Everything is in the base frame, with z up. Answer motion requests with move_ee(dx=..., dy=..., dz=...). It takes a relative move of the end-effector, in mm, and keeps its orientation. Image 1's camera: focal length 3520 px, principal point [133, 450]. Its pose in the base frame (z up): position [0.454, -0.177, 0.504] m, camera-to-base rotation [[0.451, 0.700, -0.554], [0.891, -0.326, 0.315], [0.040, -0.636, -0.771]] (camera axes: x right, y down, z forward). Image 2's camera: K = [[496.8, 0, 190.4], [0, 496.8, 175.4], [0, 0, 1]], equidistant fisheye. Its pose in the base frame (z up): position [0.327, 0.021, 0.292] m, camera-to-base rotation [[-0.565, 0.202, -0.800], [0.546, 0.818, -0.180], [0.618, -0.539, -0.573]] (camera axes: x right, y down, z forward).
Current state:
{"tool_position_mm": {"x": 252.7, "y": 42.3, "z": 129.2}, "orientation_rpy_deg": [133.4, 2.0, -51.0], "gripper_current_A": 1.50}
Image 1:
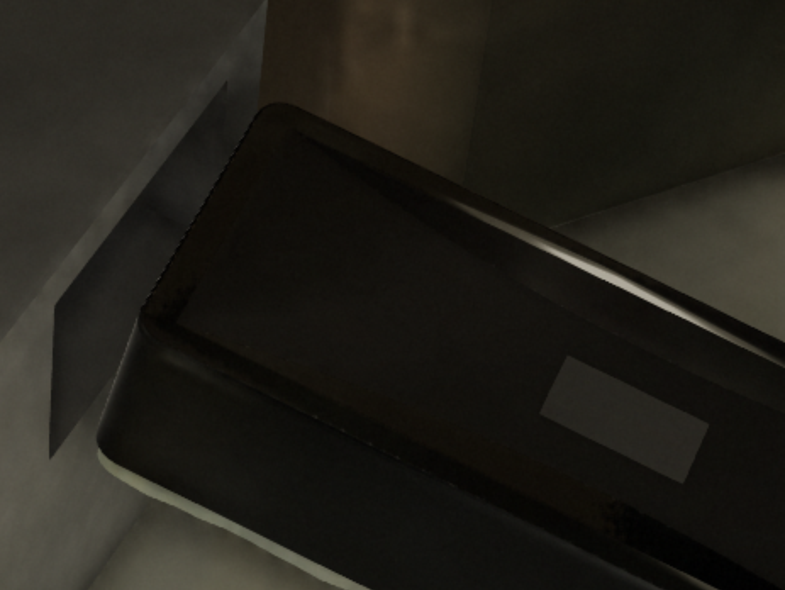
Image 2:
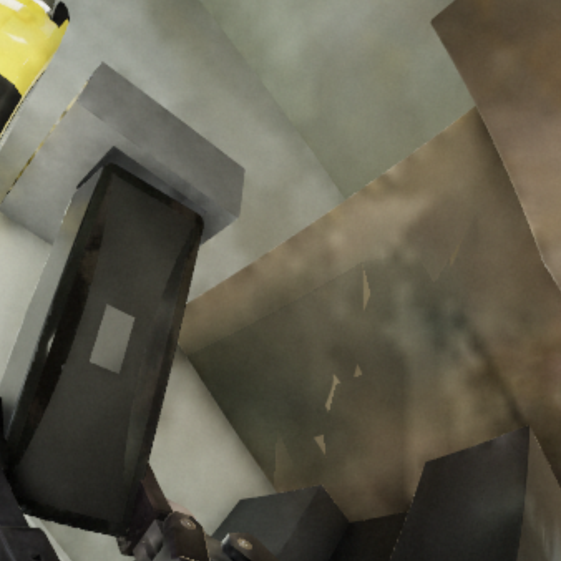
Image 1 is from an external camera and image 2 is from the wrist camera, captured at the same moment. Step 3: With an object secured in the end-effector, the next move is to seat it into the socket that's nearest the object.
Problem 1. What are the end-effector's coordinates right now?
{"x": 252.7, "y": 42.3, "z": 129.2}
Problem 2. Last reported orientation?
[133.4, 2.0, -51.0]
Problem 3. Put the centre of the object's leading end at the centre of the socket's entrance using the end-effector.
move_ee(dx=-5.7, dy=-2.2, dz=-3.4)
